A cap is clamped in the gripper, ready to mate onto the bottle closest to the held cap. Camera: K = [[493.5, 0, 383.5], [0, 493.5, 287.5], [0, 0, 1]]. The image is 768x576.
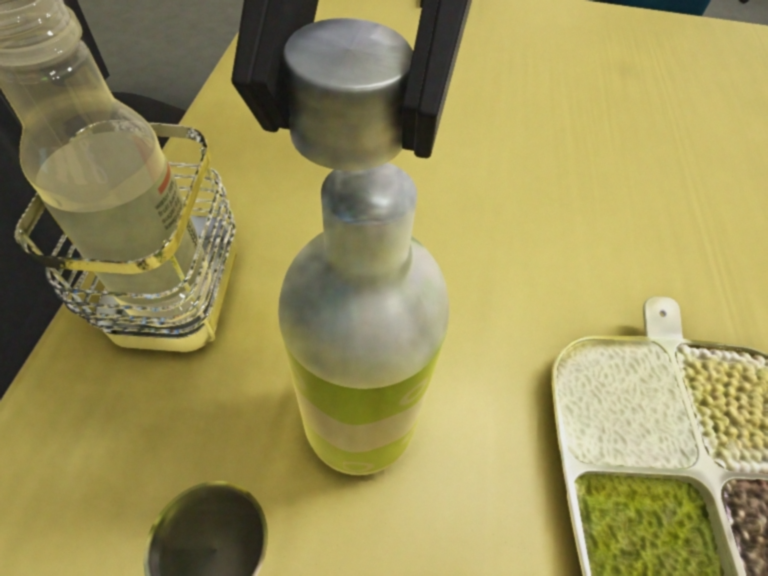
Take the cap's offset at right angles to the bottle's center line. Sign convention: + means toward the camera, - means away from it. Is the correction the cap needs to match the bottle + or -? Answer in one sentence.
The correction is +.

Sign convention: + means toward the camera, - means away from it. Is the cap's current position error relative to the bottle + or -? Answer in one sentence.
The error is -.

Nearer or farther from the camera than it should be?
farther

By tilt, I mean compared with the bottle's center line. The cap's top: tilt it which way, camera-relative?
Toward the camera.

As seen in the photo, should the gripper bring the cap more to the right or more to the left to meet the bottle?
It should bring it more to the right.
